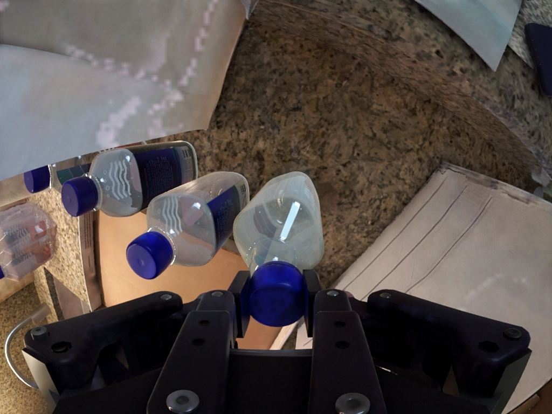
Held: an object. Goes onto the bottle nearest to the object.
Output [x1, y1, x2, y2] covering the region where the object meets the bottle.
[240, 230, 340, 330]
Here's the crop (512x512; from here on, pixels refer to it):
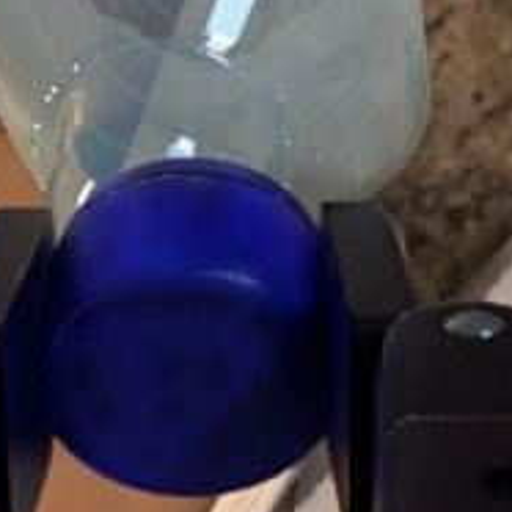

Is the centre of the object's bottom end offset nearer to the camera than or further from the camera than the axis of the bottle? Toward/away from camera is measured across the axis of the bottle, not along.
Nearer

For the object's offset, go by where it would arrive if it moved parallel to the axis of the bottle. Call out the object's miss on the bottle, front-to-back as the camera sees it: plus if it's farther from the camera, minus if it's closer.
-2.4 mm

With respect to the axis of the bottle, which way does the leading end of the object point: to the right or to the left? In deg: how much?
Left, 7°

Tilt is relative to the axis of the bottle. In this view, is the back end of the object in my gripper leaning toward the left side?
No
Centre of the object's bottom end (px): (191, 267)
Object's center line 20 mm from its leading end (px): (188, 388)
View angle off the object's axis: 35°
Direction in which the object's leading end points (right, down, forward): [0.02, -0.30, 0.95]
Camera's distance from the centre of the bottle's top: 13.9 cm
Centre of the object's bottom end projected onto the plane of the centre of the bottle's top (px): (197, 241)
